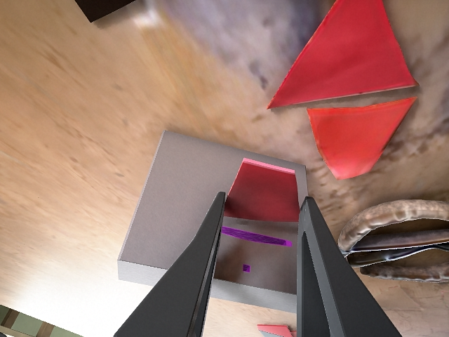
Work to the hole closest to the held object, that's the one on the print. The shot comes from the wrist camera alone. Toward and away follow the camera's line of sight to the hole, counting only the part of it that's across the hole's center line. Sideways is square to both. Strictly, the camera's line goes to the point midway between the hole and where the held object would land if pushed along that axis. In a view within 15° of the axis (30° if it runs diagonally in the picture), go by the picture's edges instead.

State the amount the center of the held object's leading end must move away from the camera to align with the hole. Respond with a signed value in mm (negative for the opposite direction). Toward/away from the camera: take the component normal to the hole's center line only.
-5
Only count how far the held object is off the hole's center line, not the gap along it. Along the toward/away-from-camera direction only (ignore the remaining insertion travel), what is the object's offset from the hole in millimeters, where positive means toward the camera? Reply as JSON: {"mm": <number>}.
{"mm": -5}
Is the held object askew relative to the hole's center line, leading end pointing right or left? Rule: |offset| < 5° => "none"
right
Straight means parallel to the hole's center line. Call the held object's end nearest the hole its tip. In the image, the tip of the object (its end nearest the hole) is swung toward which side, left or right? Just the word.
right
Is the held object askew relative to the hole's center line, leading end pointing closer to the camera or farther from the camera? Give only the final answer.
farther
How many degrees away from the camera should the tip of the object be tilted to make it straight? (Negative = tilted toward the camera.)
-15°
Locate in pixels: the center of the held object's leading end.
(259,218)
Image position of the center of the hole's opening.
(248,236)
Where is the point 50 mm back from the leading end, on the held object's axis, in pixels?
(266,165)
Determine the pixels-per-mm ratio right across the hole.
1.9
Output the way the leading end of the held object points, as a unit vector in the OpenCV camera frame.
[0.05, 0.55, 0.84]
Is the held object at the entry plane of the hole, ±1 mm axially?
no
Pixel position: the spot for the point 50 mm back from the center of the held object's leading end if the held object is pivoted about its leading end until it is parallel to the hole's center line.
(301,154)
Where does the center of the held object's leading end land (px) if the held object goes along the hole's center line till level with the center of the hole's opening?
(252,230)
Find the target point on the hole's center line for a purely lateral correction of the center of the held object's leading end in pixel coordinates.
(255,224)
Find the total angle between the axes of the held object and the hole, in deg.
18°
